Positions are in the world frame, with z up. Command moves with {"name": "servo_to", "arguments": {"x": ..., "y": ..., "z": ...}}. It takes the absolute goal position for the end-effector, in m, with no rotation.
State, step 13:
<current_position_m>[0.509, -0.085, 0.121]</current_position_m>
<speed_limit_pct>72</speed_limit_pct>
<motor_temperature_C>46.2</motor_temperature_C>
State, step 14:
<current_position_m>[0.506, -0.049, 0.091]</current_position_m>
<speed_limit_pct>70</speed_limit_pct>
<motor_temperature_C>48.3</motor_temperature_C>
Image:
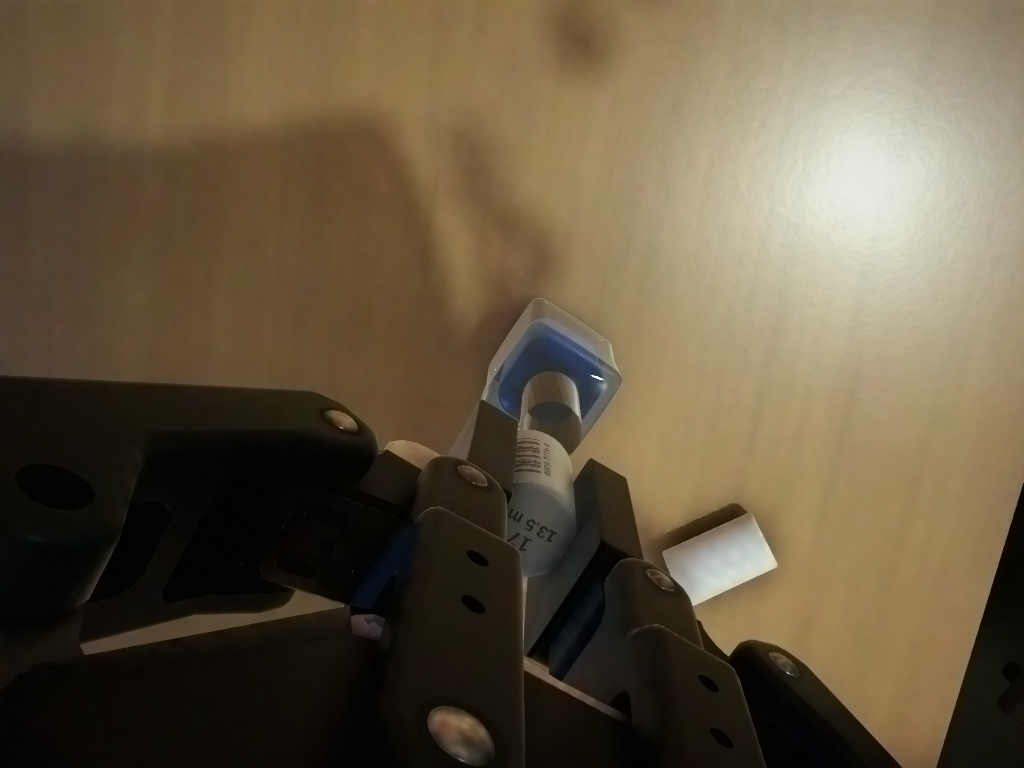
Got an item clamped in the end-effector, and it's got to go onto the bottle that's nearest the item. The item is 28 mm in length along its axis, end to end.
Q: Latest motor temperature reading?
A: 48.3 C

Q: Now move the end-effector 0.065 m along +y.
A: {"name": "servo_to", "arguments": {"x": 0.506, "y": 0.016, "z": 0.091}}
